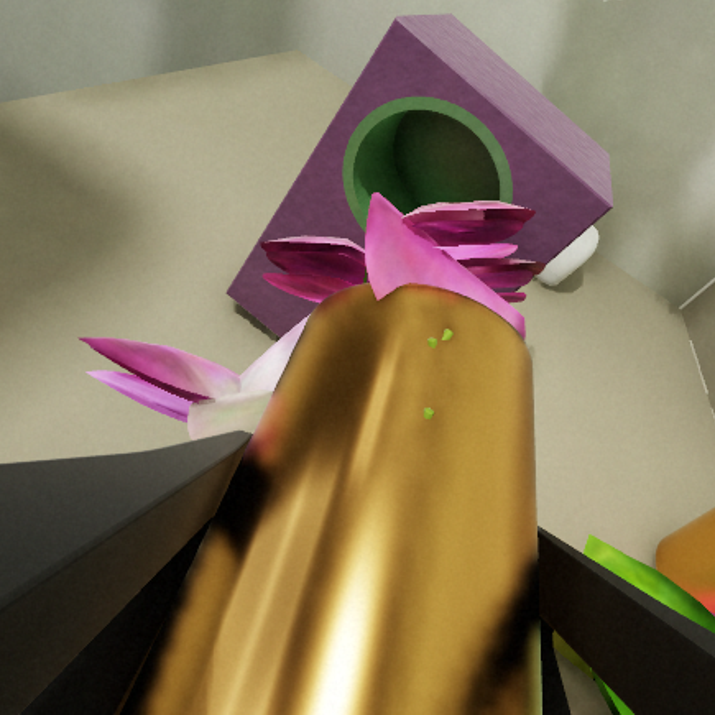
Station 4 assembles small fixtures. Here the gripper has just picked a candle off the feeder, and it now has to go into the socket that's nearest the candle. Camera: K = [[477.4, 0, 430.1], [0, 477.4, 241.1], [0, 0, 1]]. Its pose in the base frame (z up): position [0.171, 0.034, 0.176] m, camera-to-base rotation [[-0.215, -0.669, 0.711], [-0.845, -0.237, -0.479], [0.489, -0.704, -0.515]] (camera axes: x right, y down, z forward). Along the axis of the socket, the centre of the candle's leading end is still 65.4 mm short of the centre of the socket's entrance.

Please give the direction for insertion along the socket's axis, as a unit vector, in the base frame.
[0.83, -0.56, 0.00]
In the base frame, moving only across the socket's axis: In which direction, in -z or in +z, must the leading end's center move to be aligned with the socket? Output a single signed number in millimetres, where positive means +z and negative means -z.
-1
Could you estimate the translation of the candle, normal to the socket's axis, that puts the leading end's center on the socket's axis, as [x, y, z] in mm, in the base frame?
[13.0, 19.1, -1.1]
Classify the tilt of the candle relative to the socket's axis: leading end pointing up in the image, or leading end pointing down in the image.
up
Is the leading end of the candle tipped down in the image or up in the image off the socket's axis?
up
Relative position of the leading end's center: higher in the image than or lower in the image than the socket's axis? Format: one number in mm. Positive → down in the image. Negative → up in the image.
11
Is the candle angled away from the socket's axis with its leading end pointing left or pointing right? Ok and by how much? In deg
left, 7°
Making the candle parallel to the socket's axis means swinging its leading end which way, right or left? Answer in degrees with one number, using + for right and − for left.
7
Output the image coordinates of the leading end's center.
(418, 347)
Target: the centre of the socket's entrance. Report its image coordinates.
(423, 188)
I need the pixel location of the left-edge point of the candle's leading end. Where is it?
(316, 337)
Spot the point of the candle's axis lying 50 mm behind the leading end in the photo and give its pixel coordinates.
(353, 656)
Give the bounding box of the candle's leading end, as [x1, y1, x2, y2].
[312, 275, 530, 400]
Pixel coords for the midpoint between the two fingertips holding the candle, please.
(375, 508)
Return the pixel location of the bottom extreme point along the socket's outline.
(423, 256)
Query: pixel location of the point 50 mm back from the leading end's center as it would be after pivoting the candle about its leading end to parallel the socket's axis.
(287, 599)
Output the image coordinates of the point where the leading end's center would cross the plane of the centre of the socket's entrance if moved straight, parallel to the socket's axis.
(482, 226)
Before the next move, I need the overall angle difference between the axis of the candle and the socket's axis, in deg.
21°
